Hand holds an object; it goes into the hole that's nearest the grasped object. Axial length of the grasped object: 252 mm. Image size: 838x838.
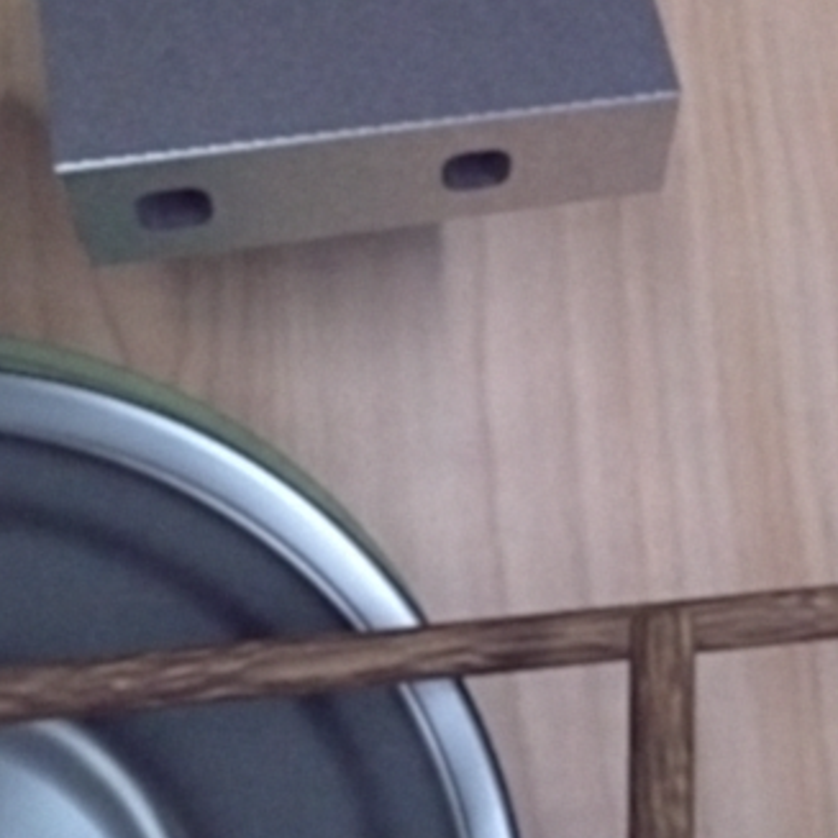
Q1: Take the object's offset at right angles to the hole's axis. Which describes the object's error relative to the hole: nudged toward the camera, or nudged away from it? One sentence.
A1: It's nudged toward the camera.

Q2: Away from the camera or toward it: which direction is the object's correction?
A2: Away from the camera.

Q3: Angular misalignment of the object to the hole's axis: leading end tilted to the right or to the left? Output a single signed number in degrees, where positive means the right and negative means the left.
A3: 14

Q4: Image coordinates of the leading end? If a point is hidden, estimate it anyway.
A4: [662, 617]

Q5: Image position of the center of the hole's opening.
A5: [476, 170]

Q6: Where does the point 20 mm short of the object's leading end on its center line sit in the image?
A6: [660, 796]

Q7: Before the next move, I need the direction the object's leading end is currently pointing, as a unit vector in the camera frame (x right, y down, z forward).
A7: [-0.03, -0.89, 0.45]

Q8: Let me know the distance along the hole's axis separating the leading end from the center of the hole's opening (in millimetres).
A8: 69 mm

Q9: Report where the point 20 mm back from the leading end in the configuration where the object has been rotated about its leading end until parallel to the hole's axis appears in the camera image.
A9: [704, 790]

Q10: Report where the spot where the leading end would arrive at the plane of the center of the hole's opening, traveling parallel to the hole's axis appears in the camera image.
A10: [540, 118]
